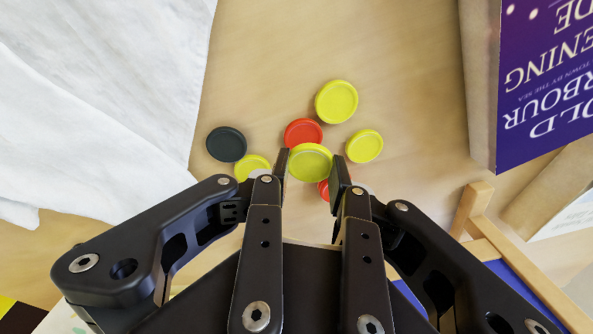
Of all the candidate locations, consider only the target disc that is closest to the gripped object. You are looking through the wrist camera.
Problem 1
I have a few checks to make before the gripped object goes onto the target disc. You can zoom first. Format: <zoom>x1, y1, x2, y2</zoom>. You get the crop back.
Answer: <zoom>250, 100, 360, 210</zoom>
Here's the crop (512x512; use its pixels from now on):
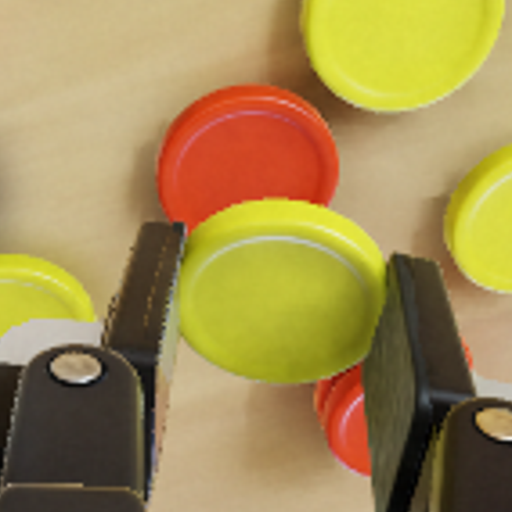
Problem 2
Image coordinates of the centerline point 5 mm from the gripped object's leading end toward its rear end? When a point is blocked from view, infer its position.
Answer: [278, 307]
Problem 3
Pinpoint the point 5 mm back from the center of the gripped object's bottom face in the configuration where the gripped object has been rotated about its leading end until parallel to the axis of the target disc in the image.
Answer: [285, 305]
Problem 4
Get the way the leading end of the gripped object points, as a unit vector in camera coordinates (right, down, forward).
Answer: [0.10, -0.67, 0.74]
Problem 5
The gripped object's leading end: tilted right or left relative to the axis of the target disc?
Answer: right
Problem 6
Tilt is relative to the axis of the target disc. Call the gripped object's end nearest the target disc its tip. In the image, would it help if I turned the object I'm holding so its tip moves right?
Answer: No
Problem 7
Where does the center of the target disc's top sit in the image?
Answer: [248, 181]
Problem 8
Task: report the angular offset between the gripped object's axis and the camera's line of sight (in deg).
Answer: 41
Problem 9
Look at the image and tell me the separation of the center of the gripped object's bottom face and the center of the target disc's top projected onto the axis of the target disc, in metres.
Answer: 0.031
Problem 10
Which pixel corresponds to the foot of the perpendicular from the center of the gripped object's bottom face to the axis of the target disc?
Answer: [274, 286]
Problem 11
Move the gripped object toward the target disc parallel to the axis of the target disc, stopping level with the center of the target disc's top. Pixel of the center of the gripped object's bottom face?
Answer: [253, 180]
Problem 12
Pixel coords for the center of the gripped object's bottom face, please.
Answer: [279, 284]
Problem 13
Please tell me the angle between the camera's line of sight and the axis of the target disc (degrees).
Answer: 30
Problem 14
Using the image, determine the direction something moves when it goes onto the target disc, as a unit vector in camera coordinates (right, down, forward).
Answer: [-0.09, -0.60, 0.79]
